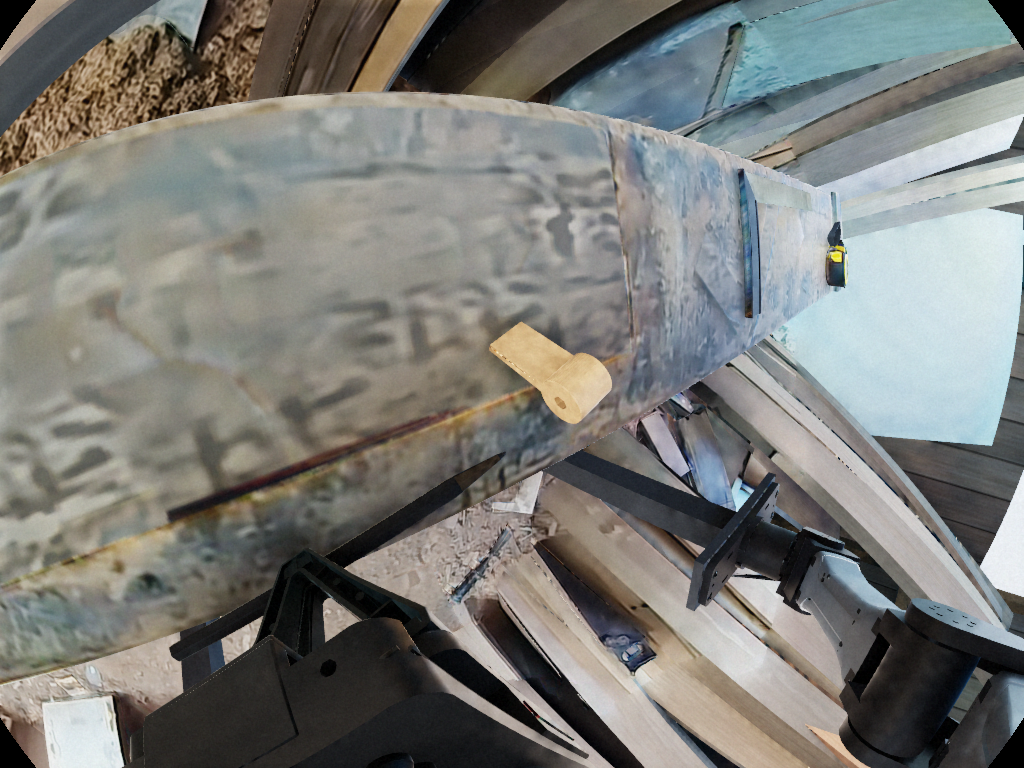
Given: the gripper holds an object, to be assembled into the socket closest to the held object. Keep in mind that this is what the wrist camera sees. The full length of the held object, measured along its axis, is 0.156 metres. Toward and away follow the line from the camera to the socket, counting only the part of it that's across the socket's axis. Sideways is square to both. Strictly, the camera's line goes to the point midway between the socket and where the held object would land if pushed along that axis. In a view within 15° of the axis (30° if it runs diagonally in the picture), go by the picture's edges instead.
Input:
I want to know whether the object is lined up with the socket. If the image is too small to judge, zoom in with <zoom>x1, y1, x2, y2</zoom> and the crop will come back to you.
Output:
<zoom>470, 350, 660, 540</zoom>
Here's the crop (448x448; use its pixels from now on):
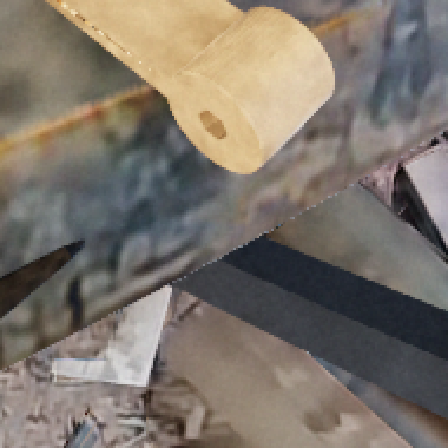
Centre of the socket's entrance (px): (213, 125)
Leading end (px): (84, 241)
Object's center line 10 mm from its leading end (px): (28, 278)
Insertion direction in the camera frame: [0.70, -0.58, 0.41]
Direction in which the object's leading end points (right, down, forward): [0.81, -0.51, 0.29]
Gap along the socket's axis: 29.1 mm
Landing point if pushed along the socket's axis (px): (212, 123)
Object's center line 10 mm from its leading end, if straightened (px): (35, 285)
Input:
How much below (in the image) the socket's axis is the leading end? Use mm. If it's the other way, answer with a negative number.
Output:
-0.3
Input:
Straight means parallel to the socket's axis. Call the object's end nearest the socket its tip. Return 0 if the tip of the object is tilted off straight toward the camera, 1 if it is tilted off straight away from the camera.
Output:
0
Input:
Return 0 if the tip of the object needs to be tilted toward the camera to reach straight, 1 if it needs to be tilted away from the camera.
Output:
1
